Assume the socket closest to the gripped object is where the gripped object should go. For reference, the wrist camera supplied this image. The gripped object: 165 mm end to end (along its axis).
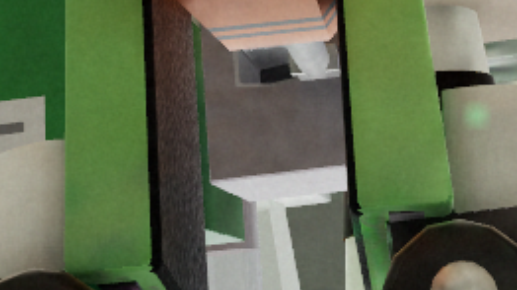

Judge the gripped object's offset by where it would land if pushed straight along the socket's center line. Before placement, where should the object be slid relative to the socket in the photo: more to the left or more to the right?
It should be slid more to the left.
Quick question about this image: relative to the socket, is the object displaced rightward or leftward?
It's displaced rightward.
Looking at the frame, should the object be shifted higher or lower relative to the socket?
Higher
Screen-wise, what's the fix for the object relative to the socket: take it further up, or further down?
Take it further up on the screen.
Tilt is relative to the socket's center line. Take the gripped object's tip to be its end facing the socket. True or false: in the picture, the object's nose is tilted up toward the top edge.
True
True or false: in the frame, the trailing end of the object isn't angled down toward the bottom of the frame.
False
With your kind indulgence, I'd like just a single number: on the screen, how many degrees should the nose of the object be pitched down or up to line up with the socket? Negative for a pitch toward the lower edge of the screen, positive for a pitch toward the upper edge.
-5.0°
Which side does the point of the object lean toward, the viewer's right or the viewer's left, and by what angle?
The viewer's left, 4.2°
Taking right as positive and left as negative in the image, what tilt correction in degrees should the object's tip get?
4.2°
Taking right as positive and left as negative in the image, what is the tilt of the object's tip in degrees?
-4.2°
